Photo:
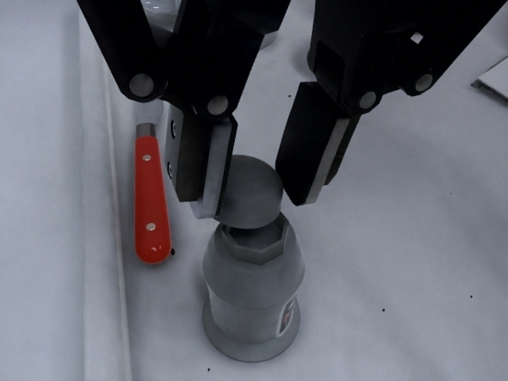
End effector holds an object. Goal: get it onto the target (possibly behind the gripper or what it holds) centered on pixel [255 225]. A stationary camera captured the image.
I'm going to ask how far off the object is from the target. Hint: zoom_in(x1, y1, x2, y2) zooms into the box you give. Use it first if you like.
zoom_in(170, 150, 330, 310)
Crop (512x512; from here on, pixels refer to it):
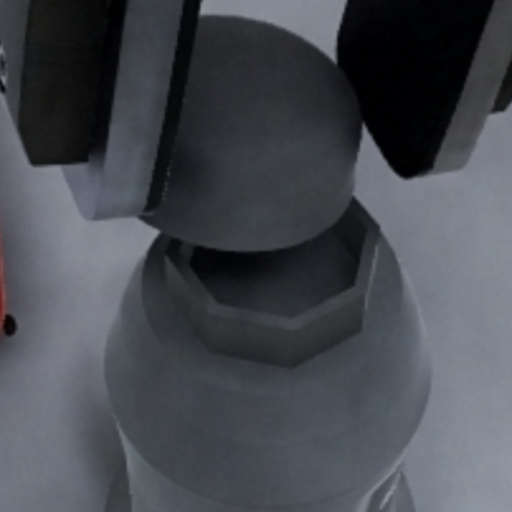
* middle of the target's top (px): (274, 240)
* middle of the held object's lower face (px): (223, 152)
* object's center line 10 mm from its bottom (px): (240, 83)
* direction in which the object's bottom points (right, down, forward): [-0.20, 0.74, 0.64]
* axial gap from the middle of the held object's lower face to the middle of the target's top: 6 mm
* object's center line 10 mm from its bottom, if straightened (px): (224, 90)

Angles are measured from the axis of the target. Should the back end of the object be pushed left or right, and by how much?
Left, 10°

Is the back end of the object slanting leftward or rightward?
It slants rightward.

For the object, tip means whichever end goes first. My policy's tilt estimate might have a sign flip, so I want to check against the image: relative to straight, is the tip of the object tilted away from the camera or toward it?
The tip is tilted toward the camera.

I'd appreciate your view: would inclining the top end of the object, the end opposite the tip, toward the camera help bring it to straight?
Yes

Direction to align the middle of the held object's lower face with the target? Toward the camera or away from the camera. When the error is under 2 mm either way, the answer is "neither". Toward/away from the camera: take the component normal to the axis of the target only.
toward

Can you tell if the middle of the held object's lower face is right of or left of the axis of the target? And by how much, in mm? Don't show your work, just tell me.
left, 6 mm

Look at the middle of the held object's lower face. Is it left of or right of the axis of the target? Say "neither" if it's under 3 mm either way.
left
